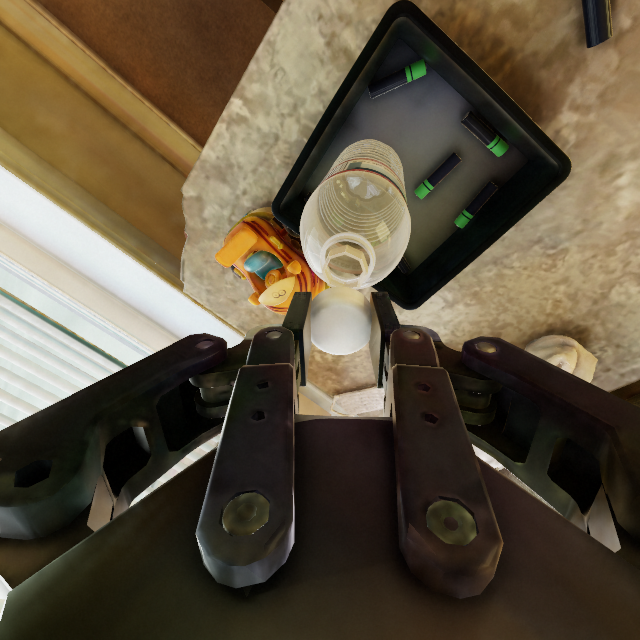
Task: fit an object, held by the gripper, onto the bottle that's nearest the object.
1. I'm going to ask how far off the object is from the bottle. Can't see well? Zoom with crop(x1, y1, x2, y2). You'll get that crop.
crop(280, 220, 410, 350)
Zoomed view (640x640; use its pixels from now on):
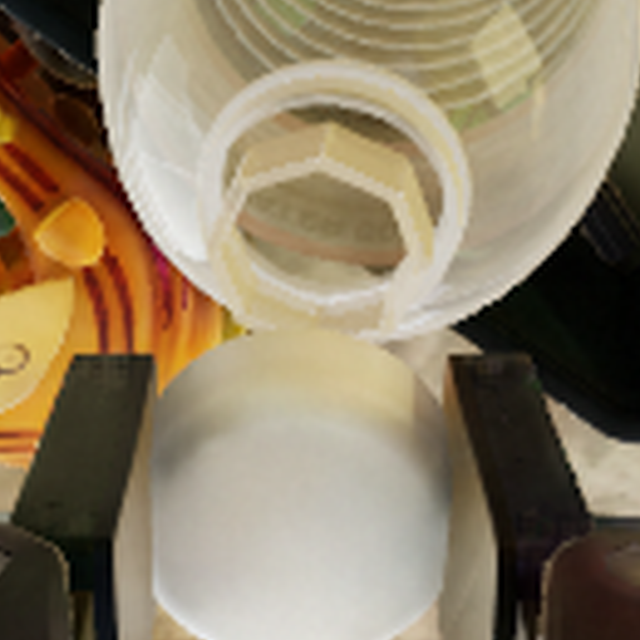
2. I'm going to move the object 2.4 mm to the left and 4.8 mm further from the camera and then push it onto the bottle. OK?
Not yet. That move goes the wrong way. Swing the object's rear end 7° to the left and 5° further from the camera, pivoting on its leading end. Move the object 2.4 mm to the left and 4.8 mm nearer to the camera. Then slide it straight on.
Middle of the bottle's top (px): (315, 260)
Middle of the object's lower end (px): (295, 469)
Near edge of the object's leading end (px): (326, 328)
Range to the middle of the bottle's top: 16.0 cm
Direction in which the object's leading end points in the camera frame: [0.04, -0.53, 0.85]
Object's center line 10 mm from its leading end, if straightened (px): (279, 541)
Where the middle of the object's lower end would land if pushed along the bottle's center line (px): (329, 308)
